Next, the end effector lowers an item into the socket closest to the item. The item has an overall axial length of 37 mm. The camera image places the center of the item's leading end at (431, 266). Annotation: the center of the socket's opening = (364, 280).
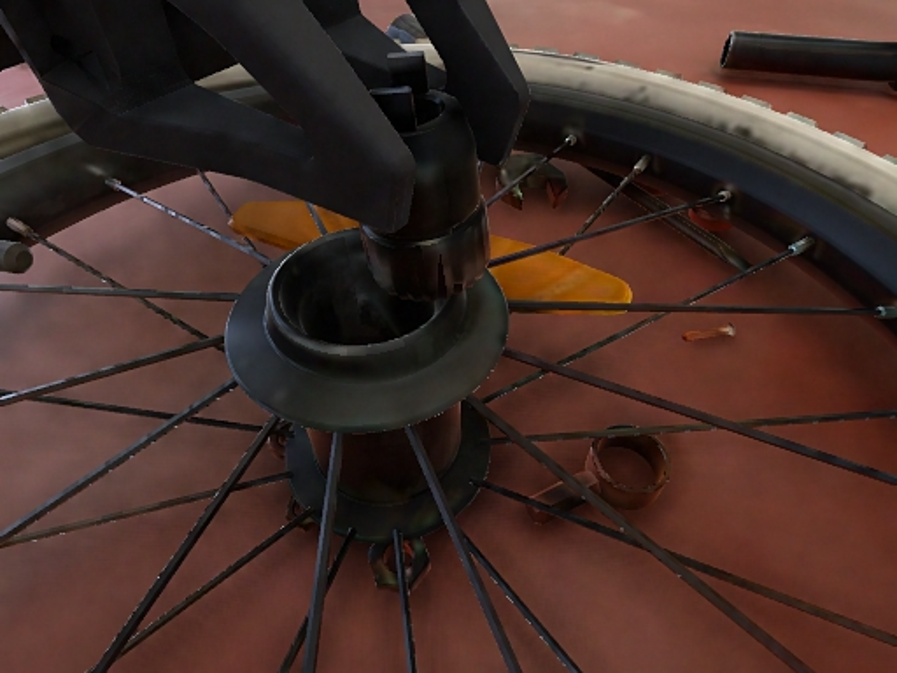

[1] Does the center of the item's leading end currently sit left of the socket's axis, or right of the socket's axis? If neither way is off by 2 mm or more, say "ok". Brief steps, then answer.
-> Leading end at (431, 266), socket at (364, 280)
Gap along the axis ≈ 2.9 mm
Pushed straight in, it lands at (431, 277)
Its miss has a component of 67.5 px right
Scale that way ≈ 5.0 px/mm
Offset = 67.5 / 5.0 = 13.5 mm
So: Right
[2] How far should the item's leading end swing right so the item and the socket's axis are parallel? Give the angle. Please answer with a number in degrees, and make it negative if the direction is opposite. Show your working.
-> Leading end at (431, 266)
30 mm back along its center line: (406, 116)
If it were straight, that would be at (427, 116)
The difference has a component of 20.6 px left
At about 6.4 px/mm, that's 20.6 / 6.4 = 3.2 mm
Its rear end leans asin(3.2 / 30) = 6° that way, so its leading end points right
So: -6
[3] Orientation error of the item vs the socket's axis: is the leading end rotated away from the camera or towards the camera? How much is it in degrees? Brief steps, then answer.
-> Leading end at (431, 266)
30 mm back along its center line: (406, 116)
If it were straight, that would be at (427, 116)
The difference has a component of 1.9 px away from the camera
At about 2.92 px/mm, that's 1.9 / 2.92 = 0.7 mm
Its rear end leans asin(0.7 / 30) = 1° that way, so its leading end points towards the camera
So: Towards, 1°
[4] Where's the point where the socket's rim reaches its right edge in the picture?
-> (449, 273)
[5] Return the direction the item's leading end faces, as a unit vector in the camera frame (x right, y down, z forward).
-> [0.11, 0.68, 0.72]
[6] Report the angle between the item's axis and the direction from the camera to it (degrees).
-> 51°
